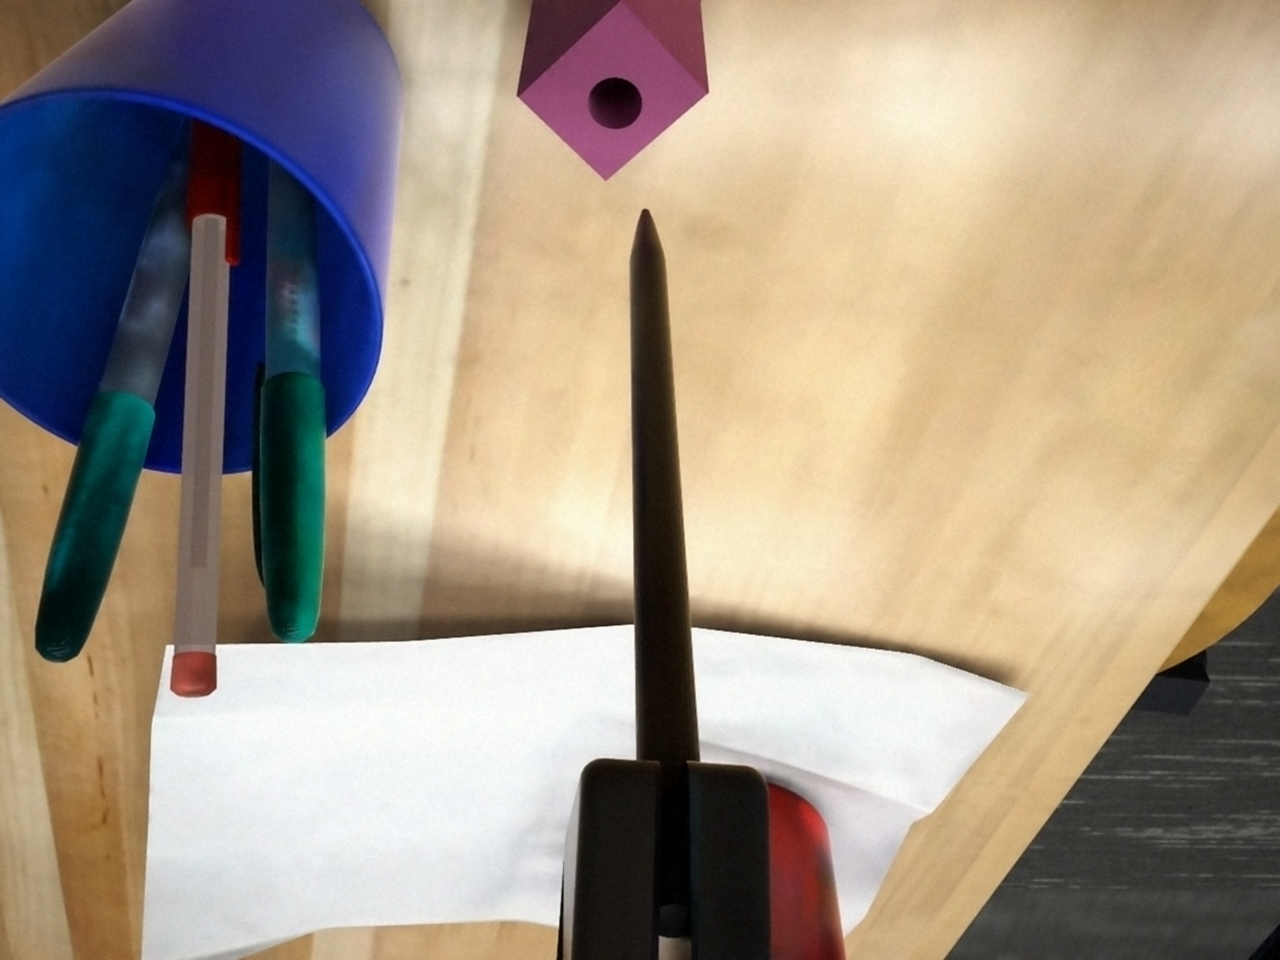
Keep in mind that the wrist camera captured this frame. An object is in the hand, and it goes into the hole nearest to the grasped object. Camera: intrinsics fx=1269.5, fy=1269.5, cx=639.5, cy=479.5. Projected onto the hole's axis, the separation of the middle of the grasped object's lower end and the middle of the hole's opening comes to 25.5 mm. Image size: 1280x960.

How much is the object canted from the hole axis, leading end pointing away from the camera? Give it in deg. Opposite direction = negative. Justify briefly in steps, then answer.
If it were straight, the object would be seen about 29° from end-on
It's seen about 23° from end-on
Its back end leans 29 - 23 = 6° toward the camera, so its leading end points away from the camera
So: 6

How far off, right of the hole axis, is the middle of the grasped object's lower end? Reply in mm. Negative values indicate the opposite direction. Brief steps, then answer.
Leading end at (645, 212), hole at (615, 103)
Gap along the axis ≈ 25.5 mm
Pushed straight in, it lands at (645, 147)
Its miss has a component of 30.5 px right
Scale that way ≈ 5.16 px/mm
Offset = 30.5 / 5.16 = 5.9 mm
So: 5.9

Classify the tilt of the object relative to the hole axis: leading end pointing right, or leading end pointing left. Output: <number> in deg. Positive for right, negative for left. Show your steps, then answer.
Leading end at (645, 212)
50 mm back along its center line: (651, 345)
If it were straight, that would be at (646, 377)
The difference has a component of 3.8 px right
At about 6.67 px/mm, that's 3.8 / 6.67 = 0.6 mm
Its back end leans asin(0.6 / 50) = 1° that way, so its leading end points left
So: -1

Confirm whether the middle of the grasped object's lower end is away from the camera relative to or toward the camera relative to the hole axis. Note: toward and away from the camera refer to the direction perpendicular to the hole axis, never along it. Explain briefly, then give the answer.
Leading end at (645, 212), hole at (615, 103)
Gap along the axis ≈ 25.5 mm
Pushed straight in, it lands at (645, 147)
Its miss has a component of 43.5 px away from the camera
Scale that way ≈ 4.83 px/mm
Offset = 43.5 / 4.83 = 9.0 mm
So: Away

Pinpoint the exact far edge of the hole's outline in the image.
(614, 129)

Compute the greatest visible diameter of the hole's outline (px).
54 px

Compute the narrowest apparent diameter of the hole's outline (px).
51 px

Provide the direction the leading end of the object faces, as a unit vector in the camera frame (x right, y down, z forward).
[-0.01, -0.57, 0.82]

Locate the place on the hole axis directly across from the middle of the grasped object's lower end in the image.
(612, 166)

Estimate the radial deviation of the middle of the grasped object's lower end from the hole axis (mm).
10.8 mm
